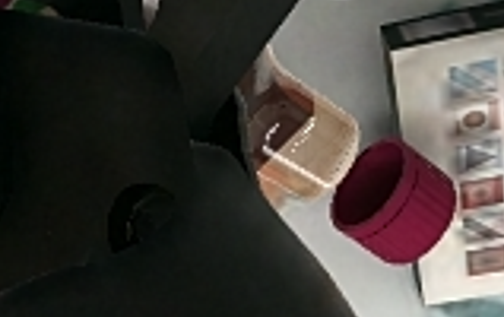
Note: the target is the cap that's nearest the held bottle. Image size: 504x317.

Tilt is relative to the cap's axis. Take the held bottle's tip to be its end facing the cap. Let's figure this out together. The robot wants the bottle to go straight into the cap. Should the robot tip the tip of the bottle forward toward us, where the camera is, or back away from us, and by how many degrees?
Forward toward us, 8.3 degrees.
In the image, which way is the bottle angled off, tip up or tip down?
Tip up
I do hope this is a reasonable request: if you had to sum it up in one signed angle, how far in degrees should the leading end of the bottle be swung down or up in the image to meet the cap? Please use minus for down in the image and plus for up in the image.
-3.5°
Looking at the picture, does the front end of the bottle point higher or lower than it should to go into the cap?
higher
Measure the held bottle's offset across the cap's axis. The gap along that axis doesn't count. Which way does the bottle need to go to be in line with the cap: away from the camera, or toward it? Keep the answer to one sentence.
It needs to go away from the camera.
